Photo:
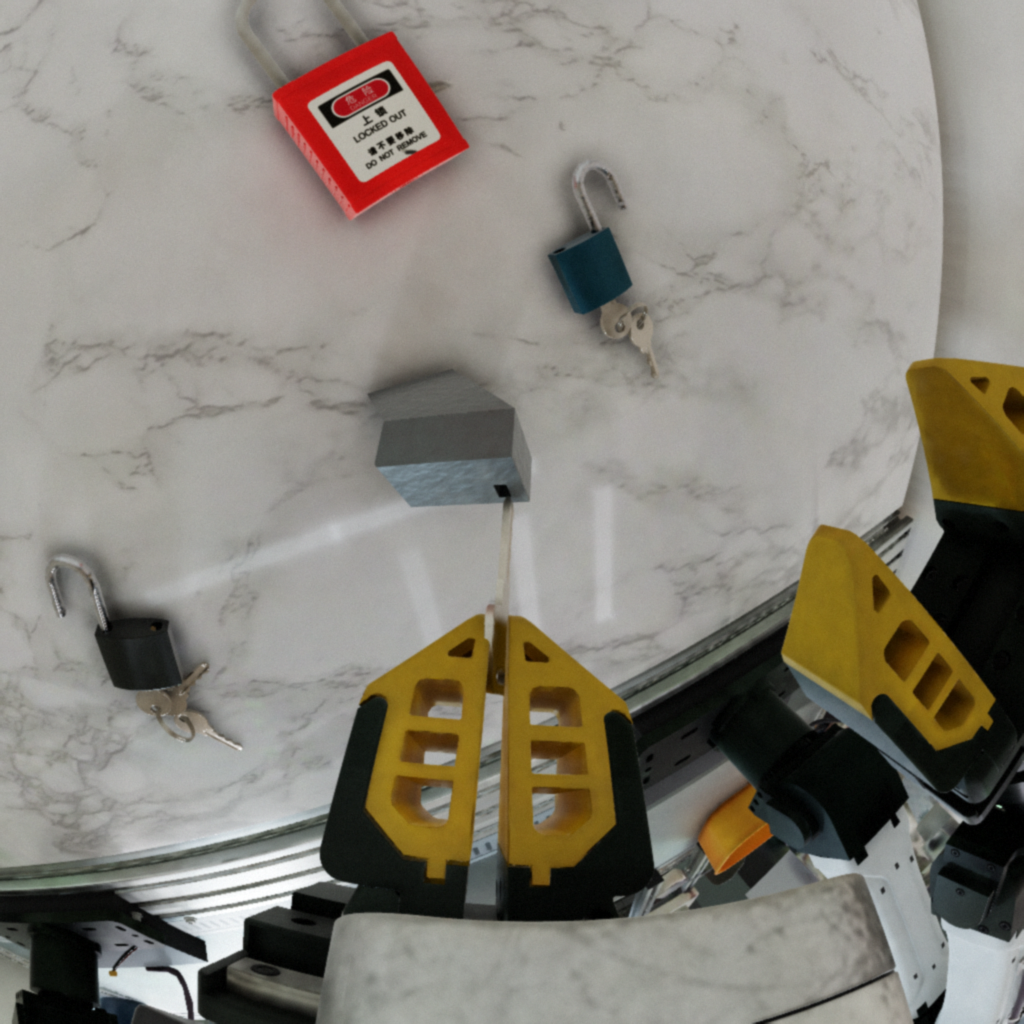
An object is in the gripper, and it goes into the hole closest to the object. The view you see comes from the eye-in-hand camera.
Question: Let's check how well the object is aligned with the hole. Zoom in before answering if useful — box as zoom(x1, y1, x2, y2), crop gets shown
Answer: zoom(430, 460, 610, 640)
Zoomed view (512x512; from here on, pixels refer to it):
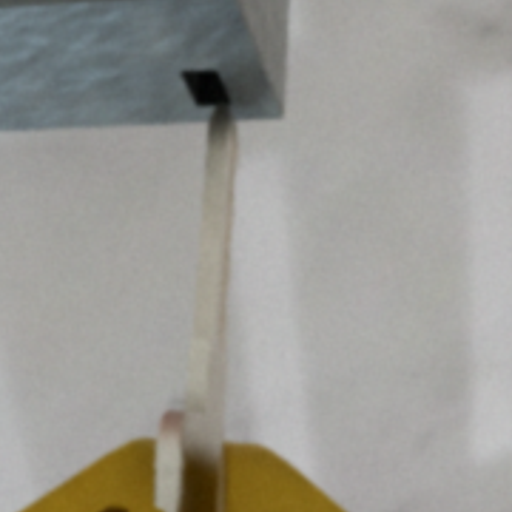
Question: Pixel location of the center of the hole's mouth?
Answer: (206,88)
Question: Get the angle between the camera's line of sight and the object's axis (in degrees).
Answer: 66
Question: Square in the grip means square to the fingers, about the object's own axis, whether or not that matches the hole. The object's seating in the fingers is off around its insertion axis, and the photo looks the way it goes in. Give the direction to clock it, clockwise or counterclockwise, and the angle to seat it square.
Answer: clockwise, 14°
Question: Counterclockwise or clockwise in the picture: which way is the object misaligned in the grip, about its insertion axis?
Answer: counterclockwise
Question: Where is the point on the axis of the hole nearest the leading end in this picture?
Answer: (205,96)
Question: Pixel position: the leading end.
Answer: (225,109)
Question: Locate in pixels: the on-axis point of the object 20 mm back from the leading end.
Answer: (211,311)
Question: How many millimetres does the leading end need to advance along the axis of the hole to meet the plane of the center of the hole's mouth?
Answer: 0.9 mm
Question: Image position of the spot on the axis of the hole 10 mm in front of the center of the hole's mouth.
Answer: (199,185)
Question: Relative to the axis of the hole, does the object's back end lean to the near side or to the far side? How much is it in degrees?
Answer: 3° to the far side
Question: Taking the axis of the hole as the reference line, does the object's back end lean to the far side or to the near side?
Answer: Far side
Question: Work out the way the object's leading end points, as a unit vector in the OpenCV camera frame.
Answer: [0.06, -0.92, 0.38]
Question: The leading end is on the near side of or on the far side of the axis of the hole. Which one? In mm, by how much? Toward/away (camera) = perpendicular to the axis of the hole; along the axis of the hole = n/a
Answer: 2.5 mm to the far side
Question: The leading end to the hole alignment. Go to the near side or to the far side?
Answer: Near side
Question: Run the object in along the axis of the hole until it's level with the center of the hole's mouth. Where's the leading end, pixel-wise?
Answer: (225,101)
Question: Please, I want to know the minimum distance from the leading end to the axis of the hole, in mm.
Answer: 3.2
